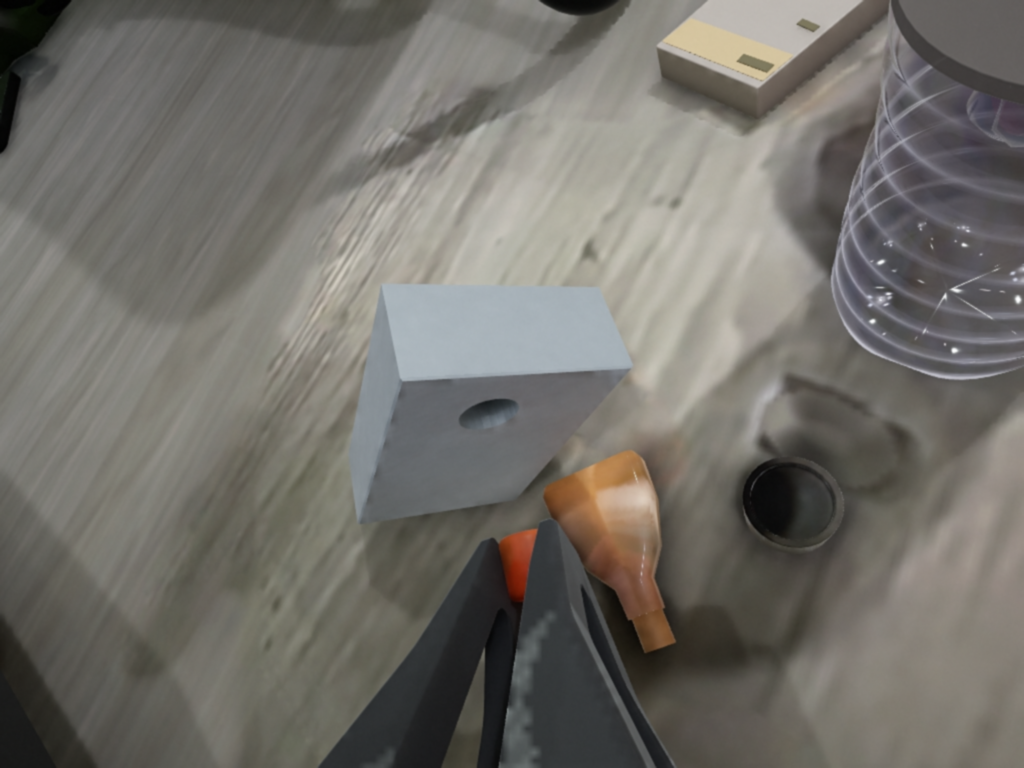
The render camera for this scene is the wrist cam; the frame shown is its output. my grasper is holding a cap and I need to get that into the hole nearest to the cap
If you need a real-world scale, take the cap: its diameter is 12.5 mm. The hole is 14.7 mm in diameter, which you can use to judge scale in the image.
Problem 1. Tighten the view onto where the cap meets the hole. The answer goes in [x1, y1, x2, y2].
[360, 360, 600, 600]
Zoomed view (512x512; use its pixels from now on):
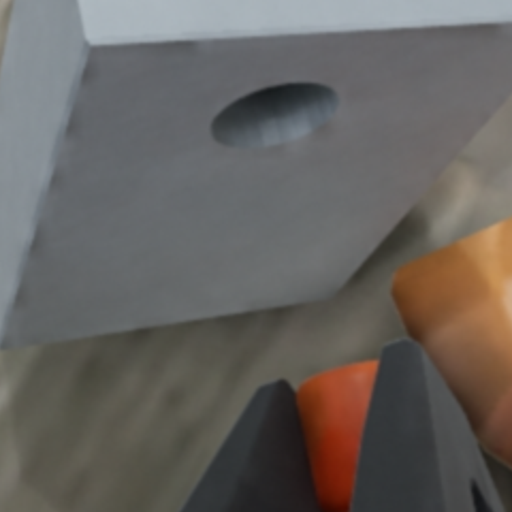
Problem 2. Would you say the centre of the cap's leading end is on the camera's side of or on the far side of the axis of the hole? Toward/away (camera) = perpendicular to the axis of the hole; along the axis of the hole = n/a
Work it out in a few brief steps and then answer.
Leading end at (351, 373), hole at (275, 116)
Gap along the axis ≈ 27.7 mm
Pushed straight in, it lands at (287, 143)
Its miss has a component of 28.9 px away from the camera
Scale that way ≈ 3.66 px/mm
Offset = 28.9 / 3.66 = 7.9 mm
=> Far side
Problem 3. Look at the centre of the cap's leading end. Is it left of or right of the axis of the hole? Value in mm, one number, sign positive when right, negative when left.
+0.5
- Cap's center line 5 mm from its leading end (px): (361, 421)
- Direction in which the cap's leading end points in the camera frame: [-0.20, -0.88, 0.43]
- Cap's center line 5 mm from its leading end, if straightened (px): (364, 420)
